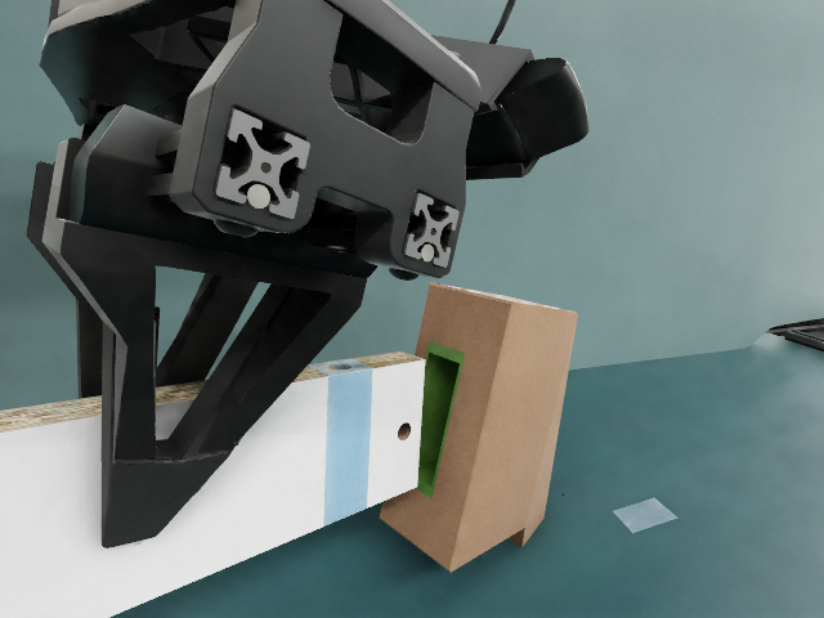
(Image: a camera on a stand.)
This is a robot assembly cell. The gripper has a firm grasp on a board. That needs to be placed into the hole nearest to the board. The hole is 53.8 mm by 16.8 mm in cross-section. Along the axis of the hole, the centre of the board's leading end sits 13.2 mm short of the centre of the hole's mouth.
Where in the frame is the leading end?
(408, 418)
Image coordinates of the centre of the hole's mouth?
(430, 418)
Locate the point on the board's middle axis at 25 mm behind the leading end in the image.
(358, 432)
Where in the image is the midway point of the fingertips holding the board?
(133, 502)
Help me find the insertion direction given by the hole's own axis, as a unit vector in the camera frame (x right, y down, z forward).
[0.66, 0.07, 0.75]
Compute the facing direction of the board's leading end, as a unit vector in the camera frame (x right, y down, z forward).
[0.74, -0.05, 0.67]
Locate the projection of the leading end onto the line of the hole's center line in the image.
(410, 422)
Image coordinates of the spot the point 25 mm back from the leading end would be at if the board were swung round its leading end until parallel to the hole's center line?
(363, 425)
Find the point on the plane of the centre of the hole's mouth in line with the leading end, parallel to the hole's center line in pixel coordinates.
(428, 414)
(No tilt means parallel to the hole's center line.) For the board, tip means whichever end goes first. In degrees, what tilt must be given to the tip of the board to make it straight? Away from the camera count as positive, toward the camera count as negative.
+8.2°
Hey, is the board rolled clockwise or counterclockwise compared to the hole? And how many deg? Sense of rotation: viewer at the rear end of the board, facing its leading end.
4.3° counterclockwise
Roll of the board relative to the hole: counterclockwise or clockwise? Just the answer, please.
counterclockwise
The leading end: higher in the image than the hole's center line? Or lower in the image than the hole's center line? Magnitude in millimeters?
1.6 mm higher
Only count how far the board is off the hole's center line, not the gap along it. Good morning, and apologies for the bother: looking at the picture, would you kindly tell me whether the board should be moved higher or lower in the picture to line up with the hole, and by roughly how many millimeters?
Lower, by 1.6 mm
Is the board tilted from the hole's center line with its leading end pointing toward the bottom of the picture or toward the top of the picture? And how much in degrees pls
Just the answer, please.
4.9° up
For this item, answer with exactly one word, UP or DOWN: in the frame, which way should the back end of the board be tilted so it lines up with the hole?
UP
